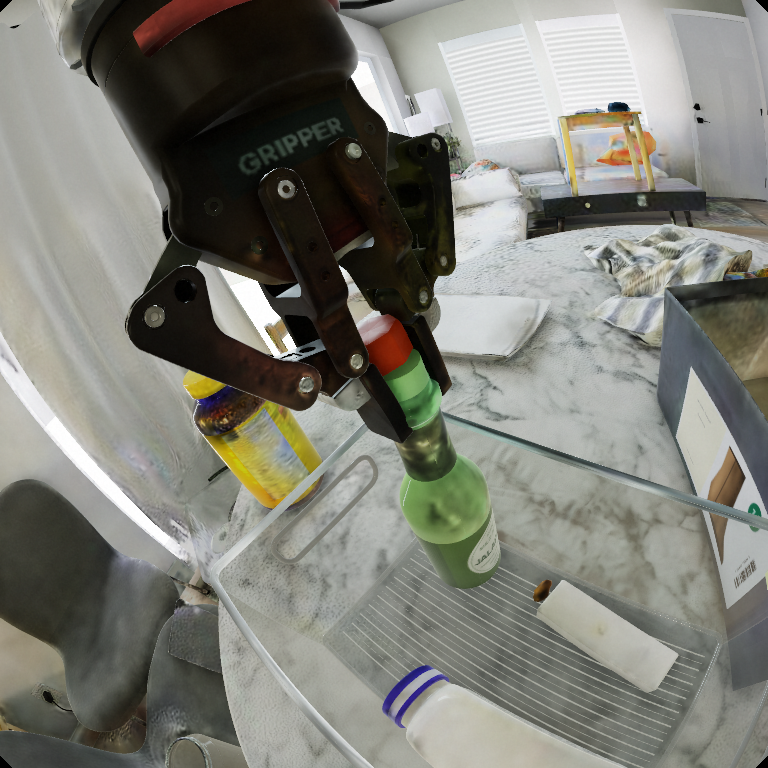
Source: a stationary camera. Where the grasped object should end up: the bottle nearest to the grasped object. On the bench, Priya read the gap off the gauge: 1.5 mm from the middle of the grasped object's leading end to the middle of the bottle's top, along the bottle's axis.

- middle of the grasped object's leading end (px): [383, 358]
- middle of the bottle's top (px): [393, 363]
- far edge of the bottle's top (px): [387, 350]
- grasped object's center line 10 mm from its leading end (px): [372, 338]
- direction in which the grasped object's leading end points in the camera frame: [0.42, 0.74, 0.53]
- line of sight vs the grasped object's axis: 62 degrees
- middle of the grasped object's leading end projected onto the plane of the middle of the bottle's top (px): [384, 361]
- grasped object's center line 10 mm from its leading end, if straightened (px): [375, 337]
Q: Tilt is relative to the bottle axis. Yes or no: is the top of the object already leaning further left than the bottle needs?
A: yes
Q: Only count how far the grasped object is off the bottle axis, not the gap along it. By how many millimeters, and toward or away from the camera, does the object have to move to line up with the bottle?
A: 3.4 mm toward the camera.
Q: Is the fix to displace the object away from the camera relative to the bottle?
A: No
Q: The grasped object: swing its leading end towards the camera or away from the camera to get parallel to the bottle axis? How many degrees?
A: 2 degrees away
